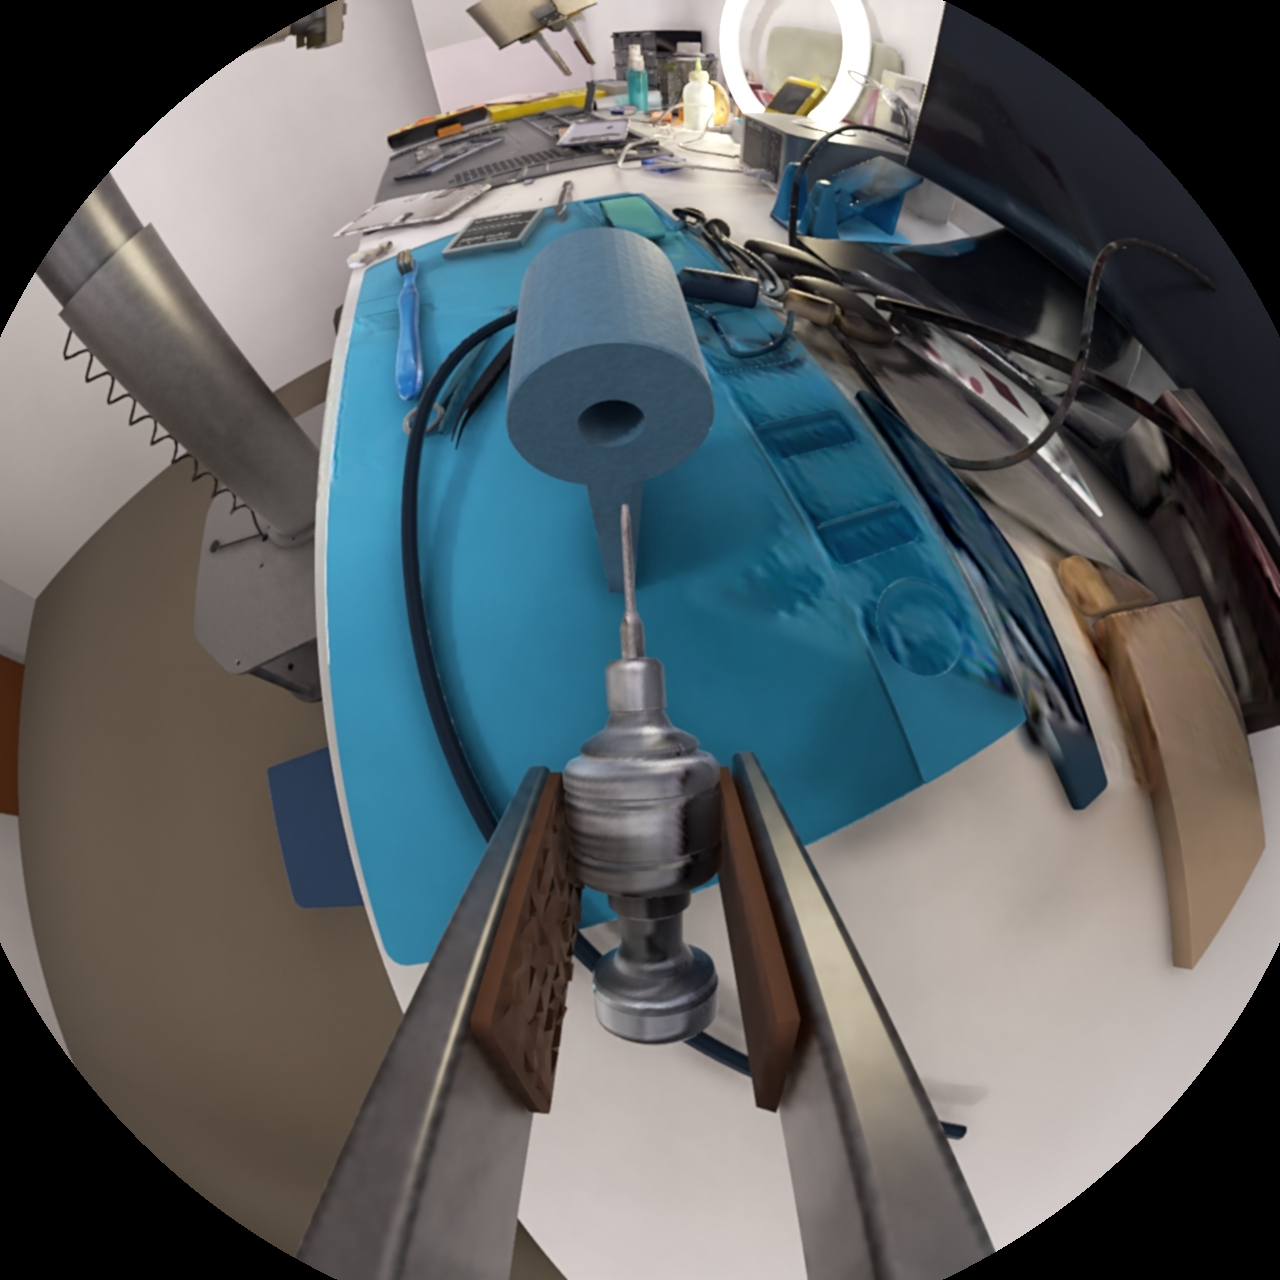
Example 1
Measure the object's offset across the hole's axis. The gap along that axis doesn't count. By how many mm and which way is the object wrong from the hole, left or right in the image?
1.0 mm right
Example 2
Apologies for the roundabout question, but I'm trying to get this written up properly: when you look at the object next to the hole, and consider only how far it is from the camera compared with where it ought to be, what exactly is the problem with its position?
It's too far from the camera
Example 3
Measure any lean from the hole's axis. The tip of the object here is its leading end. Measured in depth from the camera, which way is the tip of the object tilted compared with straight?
Toward the camera
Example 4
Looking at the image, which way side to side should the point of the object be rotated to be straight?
Left
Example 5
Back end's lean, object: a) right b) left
b
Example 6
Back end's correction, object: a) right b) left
a
